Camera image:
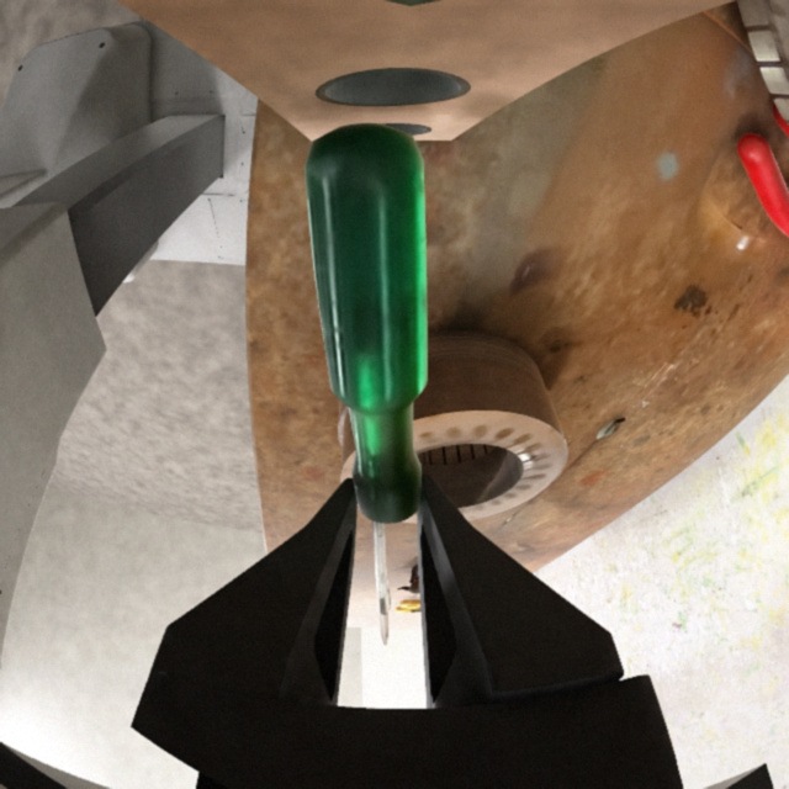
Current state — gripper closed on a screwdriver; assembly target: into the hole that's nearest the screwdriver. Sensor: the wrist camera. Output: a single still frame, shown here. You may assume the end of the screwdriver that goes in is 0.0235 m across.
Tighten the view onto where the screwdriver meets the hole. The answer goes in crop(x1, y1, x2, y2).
crop(140, 0, 630, 490)
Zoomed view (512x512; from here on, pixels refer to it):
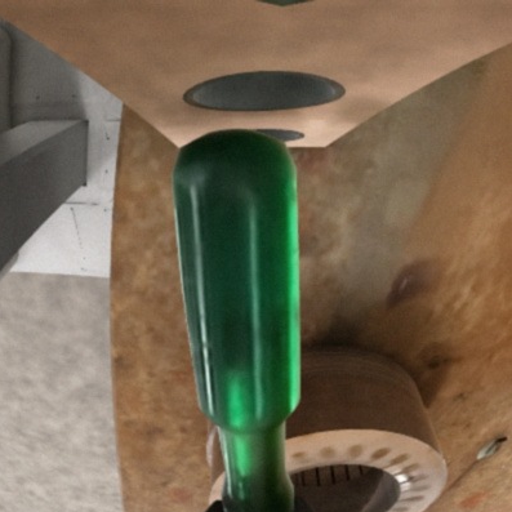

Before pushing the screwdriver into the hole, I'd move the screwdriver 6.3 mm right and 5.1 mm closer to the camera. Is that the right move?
Yes. It's already straight, so go ahead.
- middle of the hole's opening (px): (264, 94)
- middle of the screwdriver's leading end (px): (231, 131)
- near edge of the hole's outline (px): (266, 74)
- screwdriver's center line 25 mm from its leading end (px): (238, 255)
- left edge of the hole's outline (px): (193, 99)
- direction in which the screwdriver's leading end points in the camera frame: [-0.04, -0.87, -0.50]
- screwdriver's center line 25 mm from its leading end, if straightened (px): (238, 255)
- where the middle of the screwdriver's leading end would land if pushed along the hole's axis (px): (229, 102)
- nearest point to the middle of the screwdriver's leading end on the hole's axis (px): (265, 124)
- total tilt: 1 deg
